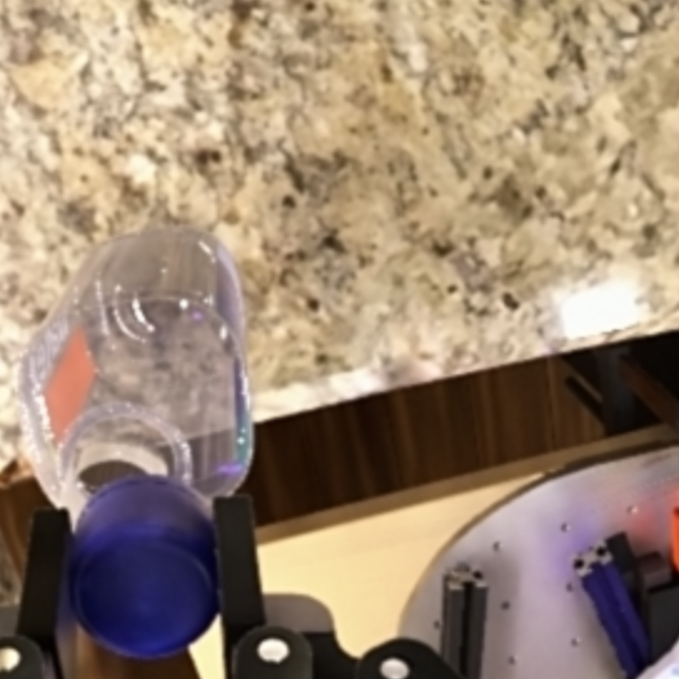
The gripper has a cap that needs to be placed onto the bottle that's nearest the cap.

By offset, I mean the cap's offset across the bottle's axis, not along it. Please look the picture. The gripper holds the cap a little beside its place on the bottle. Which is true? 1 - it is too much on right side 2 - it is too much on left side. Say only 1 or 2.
1
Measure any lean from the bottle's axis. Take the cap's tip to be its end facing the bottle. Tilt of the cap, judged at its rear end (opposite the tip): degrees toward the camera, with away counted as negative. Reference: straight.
3°
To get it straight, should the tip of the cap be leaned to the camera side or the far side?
Lean it 3° to the camera side.
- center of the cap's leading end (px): (147, 540)
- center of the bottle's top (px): (115, 503)
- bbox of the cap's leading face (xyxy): [74, 472, 221, 603]
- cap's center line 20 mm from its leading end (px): (146, 589)
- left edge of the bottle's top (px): (59, 493)
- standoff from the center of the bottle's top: 15.6 mm
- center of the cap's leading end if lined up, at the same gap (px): (108, 538)
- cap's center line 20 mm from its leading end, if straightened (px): (140, 593)
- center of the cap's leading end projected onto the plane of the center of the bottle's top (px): (152, 505)
